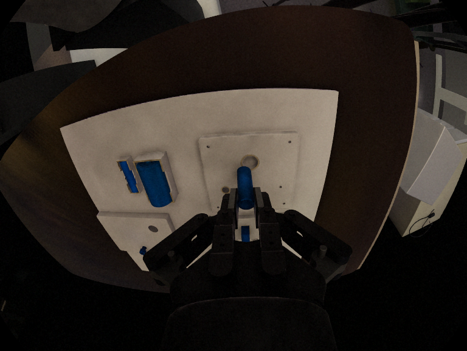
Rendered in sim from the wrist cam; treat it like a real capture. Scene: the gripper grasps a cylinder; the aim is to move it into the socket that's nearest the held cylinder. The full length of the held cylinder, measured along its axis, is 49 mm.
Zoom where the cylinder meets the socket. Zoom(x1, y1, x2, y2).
zoom(200, 130, 300, 230)
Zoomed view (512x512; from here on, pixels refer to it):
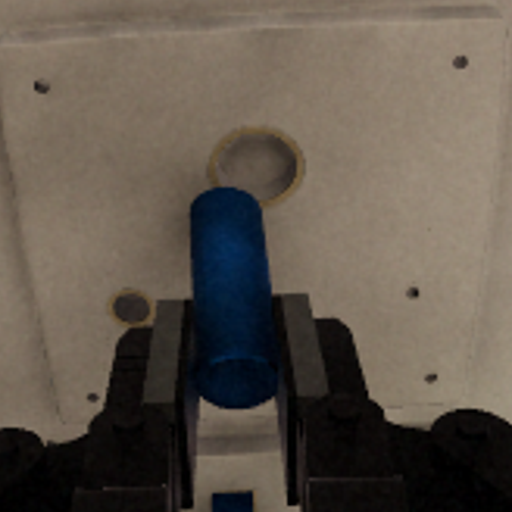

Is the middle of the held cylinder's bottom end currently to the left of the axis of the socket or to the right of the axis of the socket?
left

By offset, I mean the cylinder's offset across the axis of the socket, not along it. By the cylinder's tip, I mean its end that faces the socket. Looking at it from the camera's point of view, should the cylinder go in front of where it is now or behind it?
front

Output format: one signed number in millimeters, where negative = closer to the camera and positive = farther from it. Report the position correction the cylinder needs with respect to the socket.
-5.2

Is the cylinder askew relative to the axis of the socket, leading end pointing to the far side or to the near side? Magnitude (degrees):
near side, 7 degrees

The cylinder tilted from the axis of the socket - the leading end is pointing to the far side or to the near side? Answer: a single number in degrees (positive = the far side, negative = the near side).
-7
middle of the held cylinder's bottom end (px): (225, 212)
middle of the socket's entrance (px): (256, 168)
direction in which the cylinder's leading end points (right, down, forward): [-0.01, -0.66, 0.76]
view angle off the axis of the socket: 30 degrees
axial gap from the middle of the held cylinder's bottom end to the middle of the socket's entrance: 8.8 mm
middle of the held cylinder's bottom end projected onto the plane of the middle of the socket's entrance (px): (224, 191)
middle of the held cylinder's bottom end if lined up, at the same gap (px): (258, 189)
